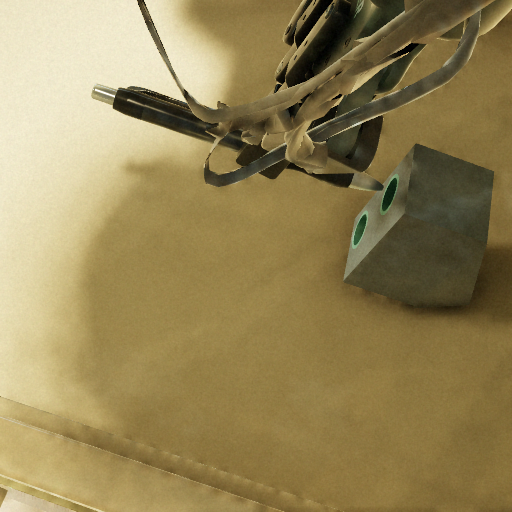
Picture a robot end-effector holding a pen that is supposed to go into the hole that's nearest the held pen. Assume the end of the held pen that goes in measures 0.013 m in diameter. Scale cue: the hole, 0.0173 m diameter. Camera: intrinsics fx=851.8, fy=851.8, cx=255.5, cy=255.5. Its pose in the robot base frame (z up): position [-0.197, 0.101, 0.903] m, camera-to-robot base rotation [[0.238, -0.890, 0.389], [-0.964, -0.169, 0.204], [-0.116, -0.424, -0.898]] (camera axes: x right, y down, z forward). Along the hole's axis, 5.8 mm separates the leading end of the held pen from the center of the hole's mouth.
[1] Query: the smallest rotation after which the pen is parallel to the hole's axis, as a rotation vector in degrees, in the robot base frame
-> [0, 0, -1]

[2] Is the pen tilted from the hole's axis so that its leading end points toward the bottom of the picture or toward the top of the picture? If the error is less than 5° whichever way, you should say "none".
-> none

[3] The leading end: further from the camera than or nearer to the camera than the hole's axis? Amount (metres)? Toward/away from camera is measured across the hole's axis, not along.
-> Nearer, 0.0072 m

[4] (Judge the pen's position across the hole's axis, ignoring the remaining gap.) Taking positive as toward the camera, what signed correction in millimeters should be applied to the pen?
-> -7.2 mm

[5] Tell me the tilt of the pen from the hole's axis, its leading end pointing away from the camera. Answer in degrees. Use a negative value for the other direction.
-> 0

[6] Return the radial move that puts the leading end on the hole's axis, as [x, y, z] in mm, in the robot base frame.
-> [2.0, 2.6, -6.7]

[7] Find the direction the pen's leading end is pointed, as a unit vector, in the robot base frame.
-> [0.01, -0.93, -0.36]

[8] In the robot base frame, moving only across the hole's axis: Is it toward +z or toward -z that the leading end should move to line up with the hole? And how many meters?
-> -z, 0.0067 m

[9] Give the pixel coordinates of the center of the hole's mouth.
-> (389, 194)

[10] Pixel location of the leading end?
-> (383, 188)

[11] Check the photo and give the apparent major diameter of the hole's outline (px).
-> 35 px

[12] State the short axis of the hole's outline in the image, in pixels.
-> 9 px

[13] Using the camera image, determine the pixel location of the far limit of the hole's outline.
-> (385, 193)

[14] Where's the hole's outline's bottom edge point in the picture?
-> (383, 211)

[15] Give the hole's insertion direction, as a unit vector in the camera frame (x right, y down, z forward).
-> [0.94, 0.31, 0.14]

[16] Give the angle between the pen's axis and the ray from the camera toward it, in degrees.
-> 76°

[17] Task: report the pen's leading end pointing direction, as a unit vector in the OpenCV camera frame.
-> [0.94, 0.30, 0.14]

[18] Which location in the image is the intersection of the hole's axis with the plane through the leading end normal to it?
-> (378, 190)

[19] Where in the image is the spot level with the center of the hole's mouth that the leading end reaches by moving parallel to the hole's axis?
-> (394, 192)

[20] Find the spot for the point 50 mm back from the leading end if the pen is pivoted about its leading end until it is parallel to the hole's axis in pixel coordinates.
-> (286, 154)

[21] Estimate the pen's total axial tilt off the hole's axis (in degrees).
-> 1°
